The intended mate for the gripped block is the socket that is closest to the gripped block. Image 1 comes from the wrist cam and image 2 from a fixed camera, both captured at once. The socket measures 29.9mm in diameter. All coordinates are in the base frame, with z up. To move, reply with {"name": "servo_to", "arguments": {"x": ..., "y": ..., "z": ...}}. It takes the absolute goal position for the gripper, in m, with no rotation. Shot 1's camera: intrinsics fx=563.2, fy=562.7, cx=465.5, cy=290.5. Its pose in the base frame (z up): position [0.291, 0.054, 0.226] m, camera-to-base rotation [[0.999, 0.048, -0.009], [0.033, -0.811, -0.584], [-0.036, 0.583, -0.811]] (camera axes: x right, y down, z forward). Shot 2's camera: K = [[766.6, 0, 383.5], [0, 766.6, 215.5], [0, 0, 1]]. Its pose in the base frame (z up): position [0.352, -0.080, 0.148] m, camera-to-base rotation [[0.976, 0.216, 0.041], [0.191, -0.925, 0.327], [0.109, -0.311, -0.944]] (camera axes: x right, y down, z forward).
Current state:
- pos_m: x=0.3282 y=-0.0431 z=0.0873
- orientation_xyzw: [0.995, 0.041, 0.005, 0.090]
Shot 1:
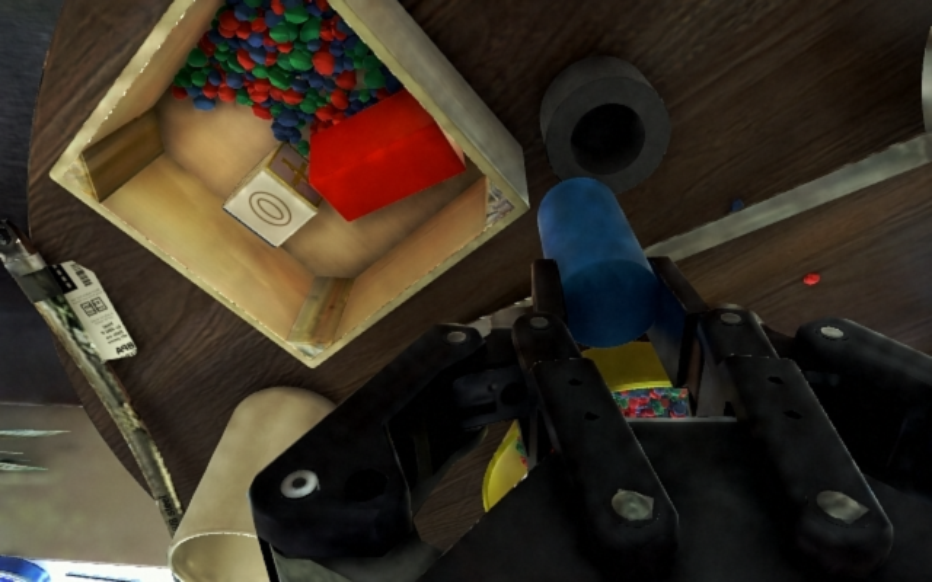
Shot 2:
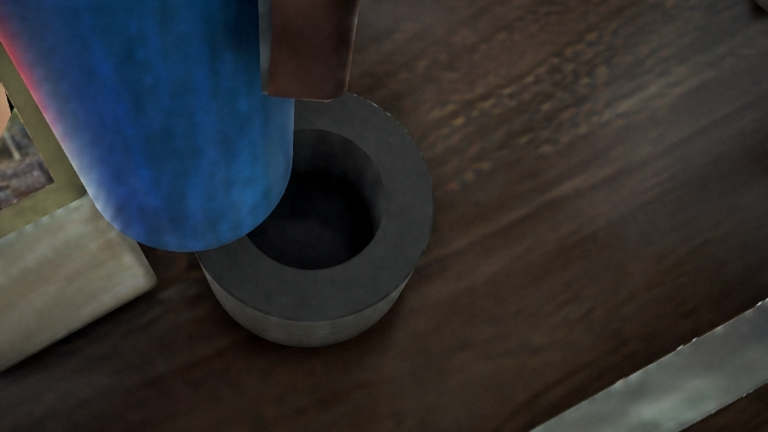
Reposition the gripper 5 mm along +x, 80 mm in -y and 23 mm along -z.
{"name": "servo_to", "arguments": {"x": 0.3332, "y": -0.1231, "z": 0.0643}}
